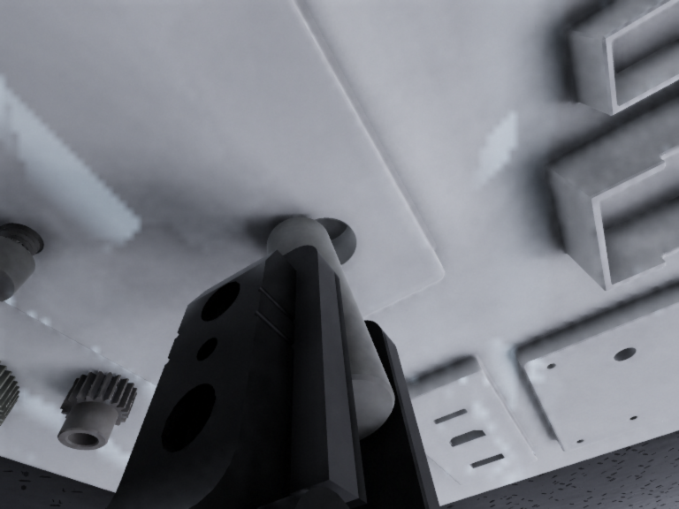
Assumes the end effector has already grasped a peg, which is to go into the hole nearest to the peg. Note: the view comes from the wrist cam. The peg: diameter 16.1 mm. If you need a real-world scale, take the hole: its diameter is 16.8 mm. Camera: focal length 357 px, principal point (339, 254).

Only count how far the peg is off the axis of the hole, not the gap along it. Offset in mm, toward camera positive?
2 mm

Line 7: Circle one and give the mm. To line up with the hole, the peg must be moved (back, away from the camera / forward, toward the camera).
Back, away from the camera, 2 mm

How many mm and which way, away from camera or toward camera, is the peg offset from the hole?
2 mm toward the camera.

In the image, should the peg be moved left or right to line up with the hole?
Right

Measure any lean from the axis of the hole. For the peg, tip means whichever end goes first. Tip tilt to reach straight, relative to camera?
5° toward the camera.

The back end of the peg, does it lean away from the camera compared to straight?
No

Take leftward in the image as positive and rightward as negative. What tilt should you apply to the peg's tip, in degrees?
-7°

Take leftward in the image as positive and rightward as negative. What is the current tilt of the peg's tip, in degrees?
7°

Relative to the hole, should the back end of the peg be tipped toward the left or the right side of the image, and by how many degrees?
Toward the left side, 7 degrees
